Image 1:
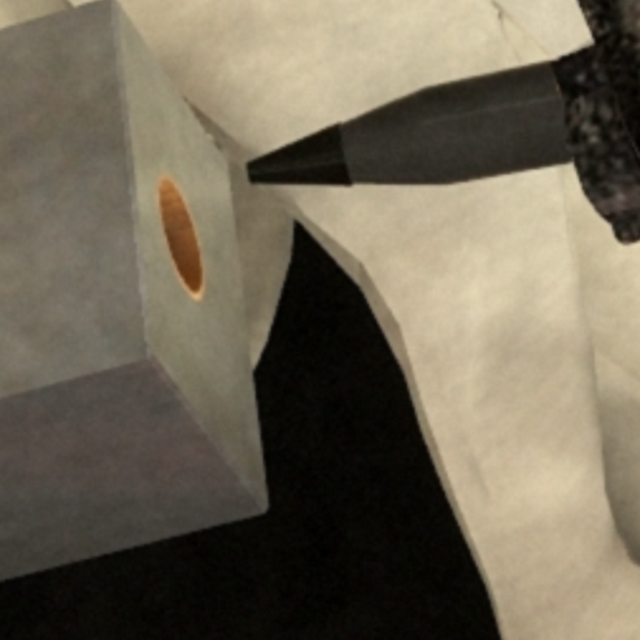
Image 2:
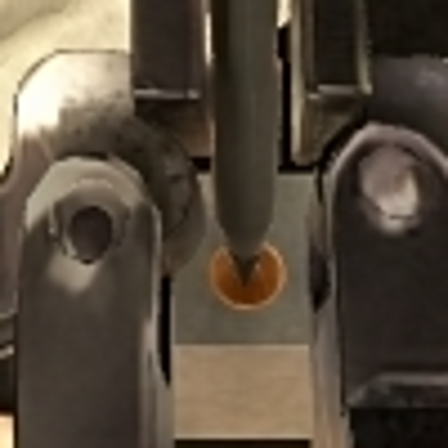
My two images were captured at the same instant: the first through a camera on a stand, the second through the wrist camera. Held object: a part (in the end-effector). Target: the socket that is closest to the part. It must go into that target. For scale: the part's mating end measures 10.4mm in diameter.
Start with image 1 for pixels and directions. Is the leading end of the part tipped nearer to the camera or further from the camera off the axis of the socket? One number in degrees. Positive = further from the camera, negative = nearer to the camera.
-7
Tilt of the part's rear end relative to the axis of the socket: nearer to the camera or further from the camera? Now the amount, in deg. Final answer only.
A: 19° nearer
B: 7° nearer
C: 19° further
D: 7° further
D
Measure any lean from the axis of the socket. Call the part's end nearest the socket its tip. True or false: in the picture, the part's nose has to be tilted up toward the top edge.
False
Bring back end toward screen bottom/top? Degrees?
Toward screen top, 5°
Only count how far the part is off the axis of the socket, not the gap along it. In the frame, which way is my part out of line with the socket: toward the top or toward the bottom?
top
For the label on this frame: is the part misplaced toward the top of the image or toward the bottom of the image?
Top
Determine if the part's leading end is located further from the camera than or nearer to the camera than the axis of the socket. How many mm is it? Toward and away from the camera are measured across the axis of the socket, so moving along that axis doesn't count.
Nearer, 5.2 mm
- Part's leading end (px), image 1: [248, 173]
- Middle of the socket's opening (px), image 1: [180, 236]
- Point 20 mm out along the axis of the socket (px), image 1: [368, 183]
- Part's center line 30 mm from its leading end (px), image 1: [547, 114]
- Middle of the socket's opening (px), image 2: [247, 272]
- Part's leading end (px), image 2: [245, 281]
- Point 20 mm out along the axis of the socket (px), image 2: [247, 212]
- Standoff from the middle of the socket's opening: 9.7 mm
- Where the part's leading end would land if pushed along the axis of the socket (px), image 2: [245, 309]
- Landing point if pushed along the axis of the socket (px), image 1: [157, 199]
